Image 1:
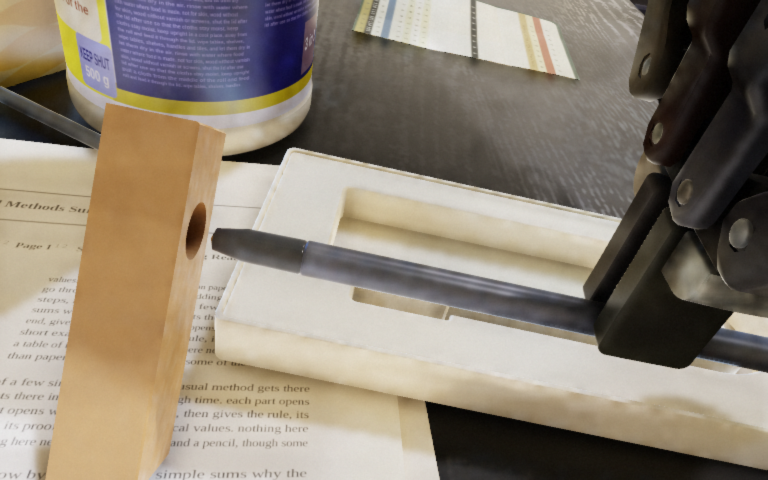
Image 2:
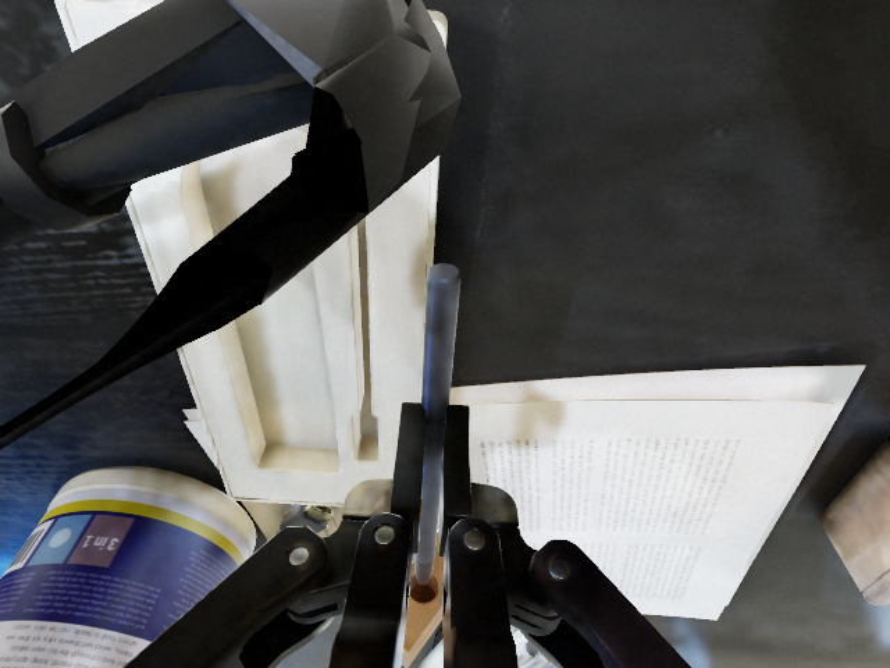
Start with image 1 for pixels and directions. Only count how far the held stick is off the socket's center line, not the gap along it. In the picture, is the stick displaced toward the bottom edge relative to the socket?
Yes
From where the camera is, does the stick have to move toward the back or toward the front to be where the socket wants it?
front
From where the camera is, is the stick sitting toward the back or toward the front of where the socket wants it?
back
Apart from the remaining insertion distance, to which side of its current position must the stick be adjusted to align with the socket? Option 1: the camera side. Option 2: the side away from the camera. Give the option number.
1
